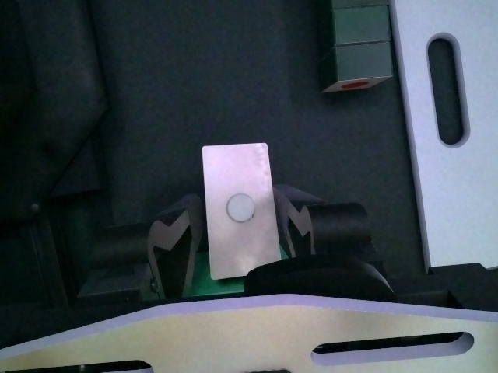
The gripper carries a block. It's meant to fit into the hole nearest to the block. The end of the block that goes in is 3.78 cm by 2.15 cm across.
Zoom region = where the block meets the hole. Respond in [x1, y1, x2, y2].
[130, 90, 380, 340]
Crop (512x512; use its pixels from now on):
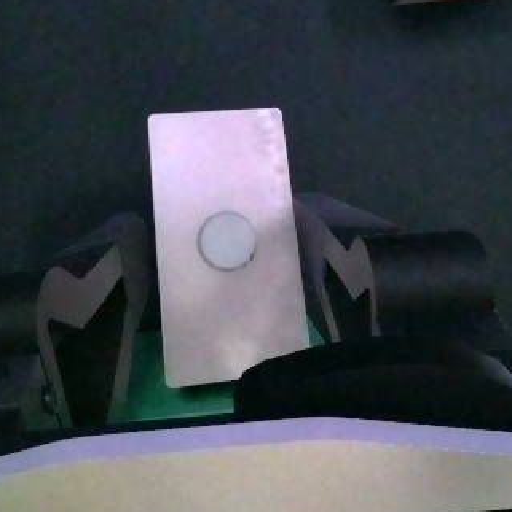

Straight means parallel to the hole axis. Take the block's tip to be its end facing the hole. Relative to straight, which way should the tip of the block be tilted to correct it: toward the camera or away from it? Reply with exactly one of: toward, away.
away

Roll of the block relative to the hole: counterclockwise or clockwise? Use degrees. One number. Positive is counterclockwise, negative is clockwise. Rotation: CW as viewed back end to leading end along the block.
4

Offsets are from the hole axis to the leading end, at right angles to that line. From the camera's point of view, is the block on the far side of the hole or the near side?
The near side

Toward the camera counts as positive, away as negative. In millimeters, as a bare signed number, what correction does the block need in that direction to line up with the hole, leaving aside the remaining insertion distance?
-2.8

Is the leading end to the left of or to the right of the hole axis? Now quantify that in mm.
Right, 0.6 mm

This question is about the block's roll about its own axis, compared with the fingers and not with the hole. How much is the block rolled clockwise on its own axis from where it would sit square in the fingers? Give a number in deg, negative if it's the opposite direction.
-7

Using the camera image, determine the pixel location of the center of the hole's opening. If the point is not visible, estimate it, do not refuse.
(233, 381)

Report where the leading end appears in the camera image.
(234, 376)

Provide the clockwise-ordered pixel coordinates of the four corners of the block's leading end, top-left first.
(165, 378), (295, 366), (310, 374), (165, 389)

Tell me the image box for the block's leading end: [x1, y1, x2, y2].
[165, 366, 310, 389]

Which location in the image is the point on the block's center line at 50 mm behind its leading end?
(220, 193)

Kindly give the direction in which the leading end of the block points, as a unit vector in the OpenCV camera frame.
[0.08, 0.99, -0.13]

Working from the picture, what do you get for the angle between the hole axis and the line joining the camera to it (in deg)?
71°

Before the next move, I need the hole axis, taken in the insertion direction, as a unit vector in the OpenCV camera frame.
[0.09, 0.99, 0.07]

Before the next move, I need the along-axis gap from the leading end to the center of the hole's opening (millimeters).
2.3 mm

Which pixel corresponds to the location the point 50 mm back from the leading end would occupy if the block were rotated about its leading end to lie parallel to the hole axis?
(217, 192)

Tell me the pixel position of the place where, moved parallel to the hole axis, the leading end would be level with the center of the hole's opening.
(235, 385)
